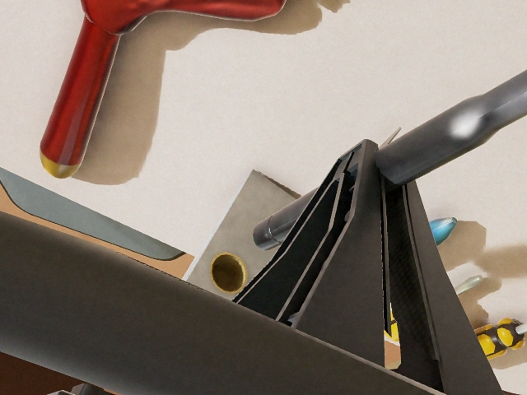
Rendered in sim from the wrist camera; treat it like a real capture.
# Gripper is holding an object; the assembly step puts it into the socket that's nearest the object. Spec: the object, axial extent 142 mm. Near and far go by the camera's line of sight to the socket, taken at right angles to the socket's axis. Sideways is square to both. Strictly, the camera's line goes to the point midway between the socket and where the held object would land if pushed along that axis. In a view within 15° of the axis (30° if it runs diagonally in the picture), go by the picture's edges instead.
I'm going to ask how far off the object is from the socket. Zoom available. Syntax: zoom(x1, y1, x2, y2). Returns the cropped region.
zoom(180, 180, 340, 340)
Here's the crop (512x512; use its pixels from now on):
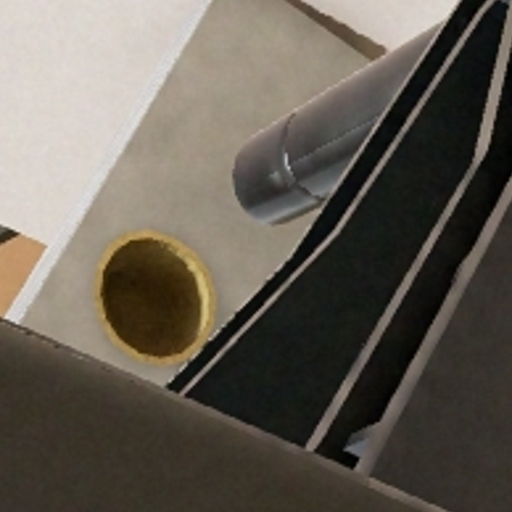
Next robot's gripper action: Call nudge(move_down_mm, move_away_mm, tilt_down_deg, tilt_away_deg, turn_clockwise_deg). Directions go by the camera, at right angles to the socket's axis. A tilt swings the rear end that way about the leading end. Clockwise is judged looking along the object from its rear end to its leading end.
nudge(0.8, -2.8, -8, 10, 0)
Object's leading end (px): (269, 180)
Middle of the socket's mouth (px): (155, 297)
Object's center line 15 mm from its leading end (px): (331, 146)
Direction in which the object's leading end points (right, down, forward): [-0.44, 0.30, 0.85]
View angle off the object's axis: 30 degrees
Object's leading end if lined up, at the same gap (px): (259, 198)
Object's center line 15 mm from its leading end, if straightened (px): (333, 119)
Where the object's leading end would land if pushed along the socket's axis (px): (164, 279)
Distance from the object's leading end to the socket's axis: 0.0029 m
